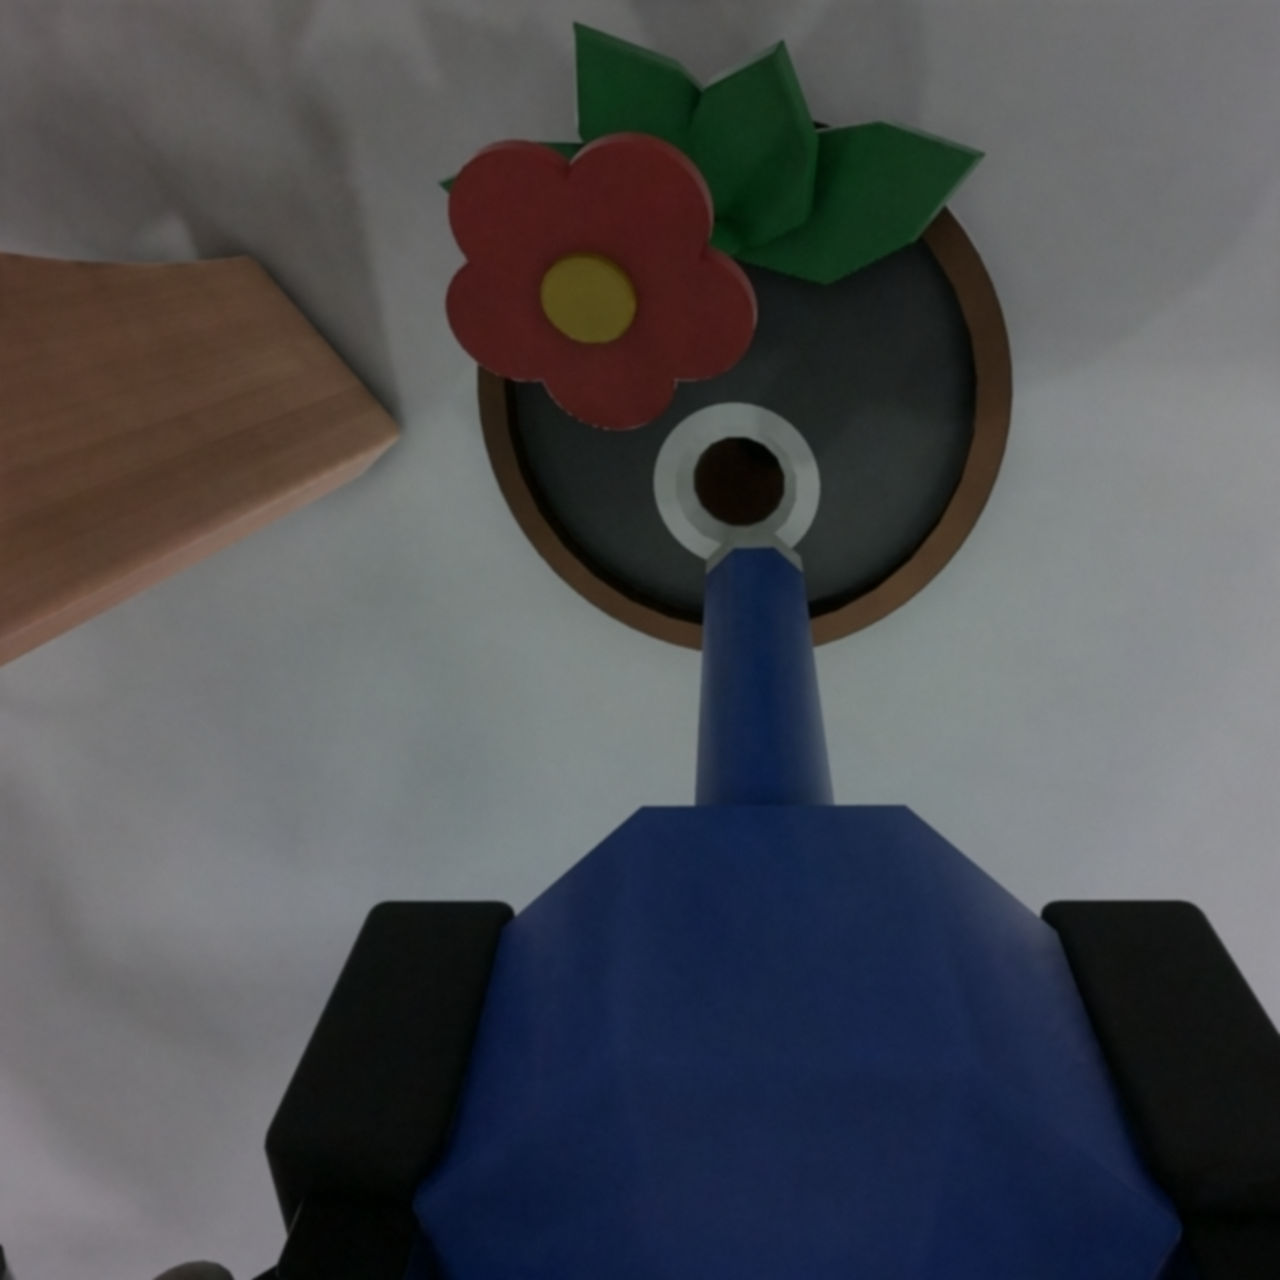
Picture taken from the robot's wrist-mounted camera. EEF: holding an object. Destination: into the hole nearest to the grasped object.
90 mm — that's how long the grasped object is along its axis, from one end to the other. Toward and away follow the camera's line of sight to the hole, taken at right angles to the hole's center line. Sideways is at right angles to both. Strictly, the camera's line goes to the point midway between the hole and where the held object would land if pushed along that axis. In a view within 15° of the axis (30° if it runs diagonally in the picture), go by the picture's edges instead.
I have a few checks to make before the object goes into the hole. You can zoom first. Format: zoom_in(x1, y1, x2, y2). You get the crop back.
zoom_in(650, 280, 1120, 750)
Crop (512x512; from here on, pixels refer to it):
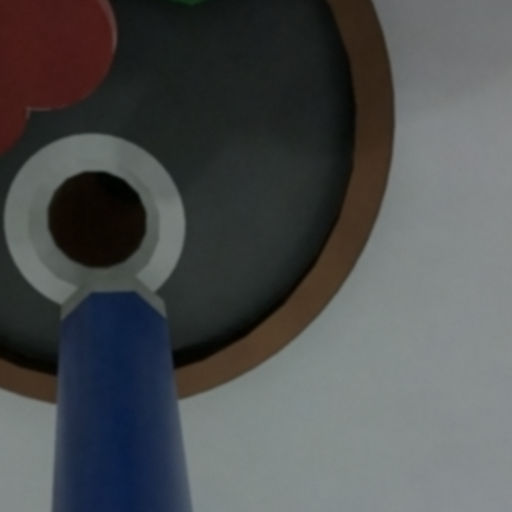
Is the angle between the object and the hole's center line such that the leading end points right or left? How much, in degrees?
left, 11 degrees
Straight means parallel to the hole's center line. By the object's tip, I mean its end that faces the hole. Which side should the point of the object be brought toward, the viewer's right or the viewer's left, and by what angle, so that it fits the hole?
The viewer's right, 11°
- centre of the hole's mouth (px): [92, 225]
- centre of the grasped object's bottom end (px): [112, 309]
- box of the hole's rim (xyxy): [32, 163, 155, 284]
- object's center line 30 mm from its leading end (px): [119, 464]
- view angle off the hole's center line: 18 degrees
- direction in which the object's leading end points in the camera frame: [0.07, -0.47, 0.88]
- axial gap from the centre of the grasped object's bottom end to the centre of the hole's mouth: 25.3 mm
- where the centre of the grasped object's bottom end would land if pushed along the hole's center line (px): [146, 241]
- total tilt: 11 degrees
